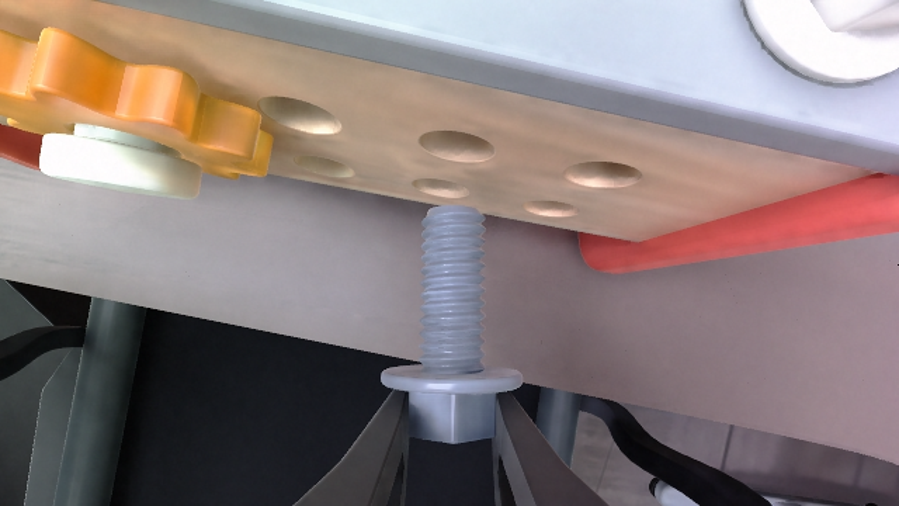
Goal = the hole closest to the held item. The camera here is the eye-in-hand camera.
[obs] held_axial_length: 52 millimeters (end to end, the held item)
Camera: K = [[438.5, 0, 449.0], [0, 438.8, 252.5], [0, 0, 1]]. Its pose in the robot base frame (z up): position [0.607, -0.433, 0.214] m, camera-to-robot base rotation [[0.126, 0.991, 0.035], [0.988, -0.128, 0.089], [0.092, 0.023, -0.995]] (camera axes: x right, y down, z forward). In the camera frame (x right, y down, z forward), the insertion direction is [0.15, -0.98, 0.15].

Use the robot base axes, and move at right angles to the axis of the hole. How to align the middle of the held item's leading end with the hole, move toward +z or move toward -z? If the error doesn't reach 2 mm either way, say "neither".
+z
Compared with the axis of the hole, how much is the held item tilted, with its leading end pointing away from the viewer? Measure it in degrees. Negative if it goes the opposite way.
+0.4
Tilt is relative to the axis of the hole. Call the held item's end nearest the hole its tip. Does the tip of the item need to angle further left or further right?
Further right
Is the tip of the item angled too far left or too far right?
Too far left
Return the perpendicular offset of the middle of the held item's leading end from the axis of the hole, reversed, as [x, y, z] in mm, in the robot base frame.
[-2.7, -2.5, 11.4]
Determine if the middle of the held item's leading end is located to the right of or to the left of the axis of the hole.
right
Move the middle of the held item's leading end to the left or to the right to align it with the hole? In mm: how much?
left, 2 mm
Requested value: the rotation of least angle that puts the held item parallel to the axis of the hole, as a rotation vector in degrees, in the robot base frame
[2, 1, -8]
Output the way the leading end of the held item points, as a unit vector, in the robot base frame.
[-0.97, 0.15, -0.18]
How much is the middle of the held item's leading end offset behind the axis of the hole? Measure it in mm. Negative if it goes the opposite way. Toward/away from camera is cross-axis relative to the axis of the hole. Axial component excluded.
+12
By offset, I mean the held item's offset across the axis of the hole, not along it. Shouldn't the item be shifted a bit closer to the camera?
Yes
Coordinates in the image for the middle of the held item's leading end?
[455, 211]
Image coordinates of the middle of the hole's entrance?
[456, 147]
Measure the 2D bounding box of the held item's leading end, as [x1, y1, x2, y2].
[426, 203, 484, 218]
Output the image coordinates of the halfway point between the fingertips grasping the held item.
[451, 405]
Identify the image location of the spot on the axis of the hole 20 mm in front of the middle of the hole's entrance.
[442, 232]
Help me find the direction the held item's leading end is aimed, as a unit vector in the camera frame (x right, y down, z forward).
[0.01, -0.99, 0.16]
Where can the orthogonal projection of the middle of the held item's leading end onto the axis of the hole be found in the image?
[448, 197]
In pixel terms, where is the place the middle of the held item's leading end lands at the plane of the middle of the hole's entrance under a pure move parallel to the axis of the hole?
[462, 166]
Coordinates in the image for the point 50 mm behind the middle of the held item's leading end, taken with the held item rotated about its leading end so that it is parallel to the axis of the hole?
[423, 418]
